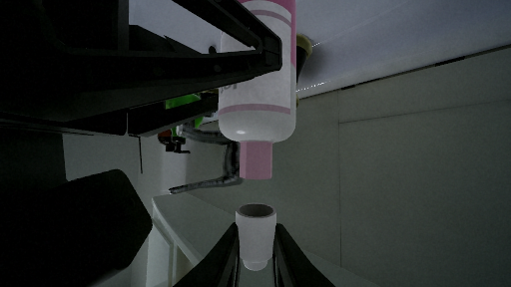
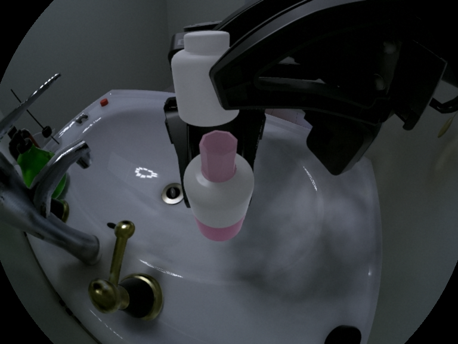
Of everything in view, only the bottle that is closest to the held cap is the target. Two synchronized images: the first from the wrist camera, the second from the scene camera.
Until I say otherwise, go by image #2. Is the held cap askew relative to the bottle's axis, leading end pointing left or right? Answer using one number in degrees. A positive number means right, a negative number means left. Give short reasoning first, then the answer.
Leading end at (208, 108)
20 mm back along its center line: (207, 59)
If it were straight, that would be at (207, 59)
The difference has a component of 0.7 px left
At about 3.04 px/mm, that's 0.7 / 3.04 = 0.2 mm
Its tail end leans asin(0.2 / 20) = 1° that way, so its leading end points right
Final answer: 1
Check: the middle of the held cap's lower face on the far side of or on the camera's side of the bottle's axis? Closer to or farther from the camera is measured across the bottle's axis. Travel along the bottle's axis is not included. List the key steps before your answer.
Image #2: leading end at (208, 108), bottle at (218, 141)
Image #1: leading end at (256, 209), bottle at (256, 176)
Let g be the gap along the axis, d the offset away from image #2's camera, and s the offset to the right in image #2
s ≈ -4.1 mm
In image #2 it looks 13.2 mm out along the axis: 0.74 g + 0.67 d + 0.02 s = 13.2
In image #1 it looks 0.5 mm across the axis (right is positive): -0.94 d + 0.33 s = 0.5
Solving: g = 19.7 mm, d = -2.0 mm
Final answer: camera's side
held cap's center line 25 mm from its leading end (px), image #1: (255, 253)
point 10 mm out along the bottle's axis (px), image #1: (255, 194)
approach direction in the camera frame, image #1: [0.02, -1.00, 0.07]
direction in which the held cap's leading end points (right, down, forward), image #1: [0.02, -1.00, 0.05]
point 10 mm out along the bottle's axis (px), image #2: (219, 125)
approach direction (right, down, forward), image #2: [-0.05, 0.61, 0.79]
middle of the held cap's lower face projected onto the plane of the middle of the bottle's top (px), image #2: (210, 144)
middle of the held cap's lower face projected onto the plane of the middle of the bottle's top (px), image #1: (256, 175)
